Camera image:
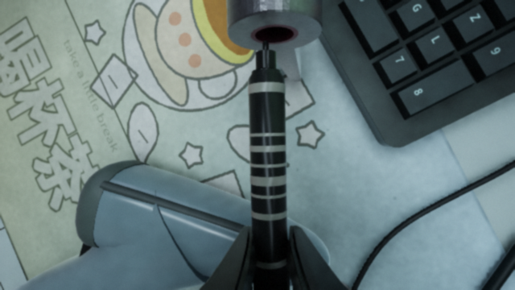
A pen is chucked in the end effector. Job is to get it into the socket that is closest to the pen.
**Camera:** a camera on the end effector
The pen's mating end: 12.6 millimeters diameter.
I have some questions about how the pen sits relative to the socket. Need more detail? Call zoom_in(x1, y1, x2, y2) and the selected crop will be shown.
zoom_in(160, 10, 330, 180)
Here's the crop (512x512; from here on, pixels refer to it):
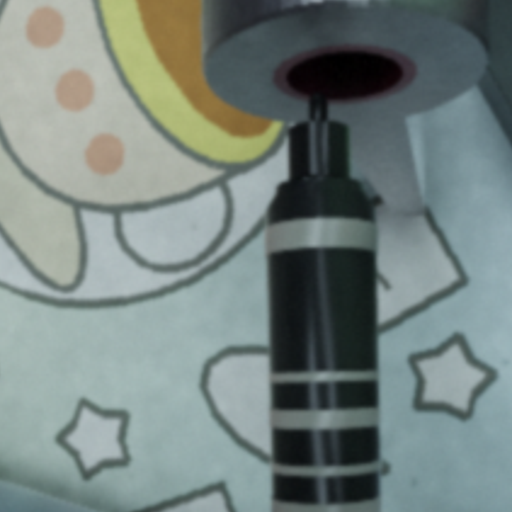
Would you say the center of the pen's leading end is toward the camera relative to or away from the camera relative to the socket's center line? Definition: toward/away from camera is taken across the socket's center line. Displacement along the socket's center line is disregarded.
Toward
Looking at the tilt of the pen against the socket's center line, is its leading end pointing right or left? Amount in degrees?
0°
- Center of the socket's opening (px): (344, 77)
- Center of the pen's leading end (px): (317, 92)
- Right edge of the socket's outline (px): (403, 74)
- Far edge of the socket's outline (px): (343, 99)
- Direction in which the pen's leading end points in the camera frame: [-0.02, -1.00, -0.04]
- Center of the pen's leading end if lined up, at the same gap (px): (344, 101)
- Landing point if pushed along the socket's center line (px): (317, 67)
